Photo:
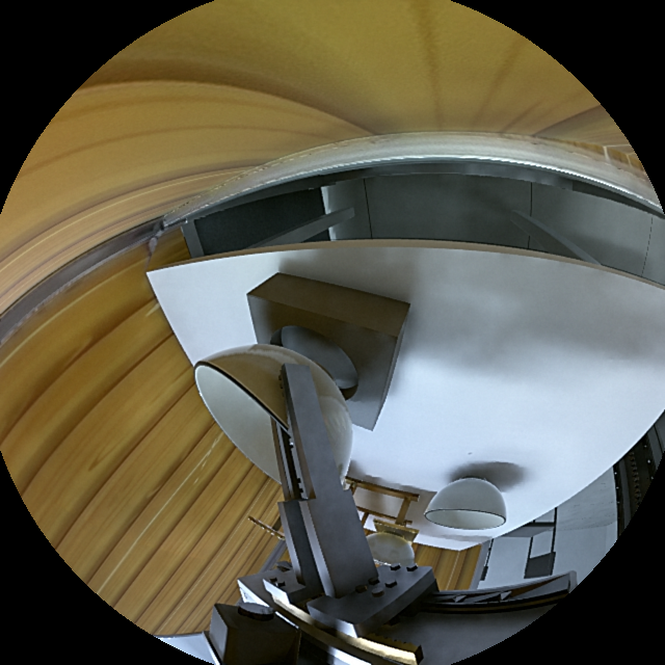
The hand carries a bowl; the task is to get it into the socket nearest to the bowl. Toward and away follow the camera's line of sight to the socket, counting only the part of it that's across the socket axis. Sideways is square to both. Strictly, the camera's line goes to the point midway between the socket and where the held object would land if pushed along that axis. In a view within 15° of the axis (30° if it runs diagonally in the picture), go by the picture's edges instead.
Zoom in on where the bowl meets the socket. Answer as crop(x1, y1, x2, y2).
crop(210, 260, 410, 460)
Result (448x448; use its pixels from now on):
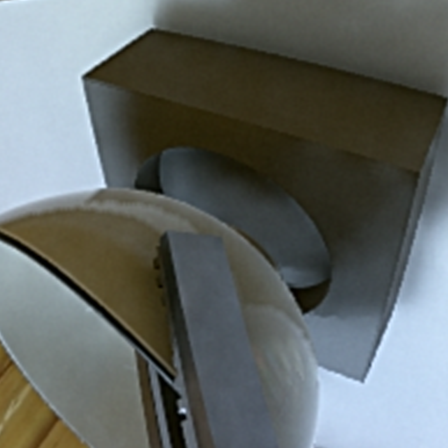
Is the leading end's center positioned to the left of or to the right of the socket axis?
right
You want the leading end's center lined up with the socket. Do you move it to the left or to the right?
left
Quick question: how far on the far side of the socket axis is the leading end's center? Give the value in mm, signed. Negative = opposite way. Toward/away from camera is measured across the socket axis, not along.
-5.9
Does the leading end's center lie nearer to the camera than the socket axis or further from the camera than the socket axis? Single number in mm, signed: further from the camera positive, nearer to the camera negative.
-5.9
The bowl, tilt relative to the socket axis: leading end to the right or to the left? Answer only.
right
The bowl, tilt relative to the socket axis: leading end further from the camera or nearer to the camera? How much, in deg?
0.8 degrees further
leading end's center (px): [234, 271]
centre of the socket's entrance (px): [225, 242]
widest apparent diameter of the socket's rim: 226 px
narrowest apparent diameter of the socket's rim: 132 px
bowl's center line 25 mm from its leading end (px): [186, 320]
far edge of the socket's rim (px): [194, 288]
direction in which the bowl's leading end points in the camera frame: [0.54, -0.47, 0.70]
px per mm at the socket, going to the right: 2.9
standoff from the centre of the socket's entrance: 11.5 mm
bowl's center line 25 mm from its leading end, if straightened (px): [195, 327]
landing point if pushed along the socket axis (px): [251, 248]
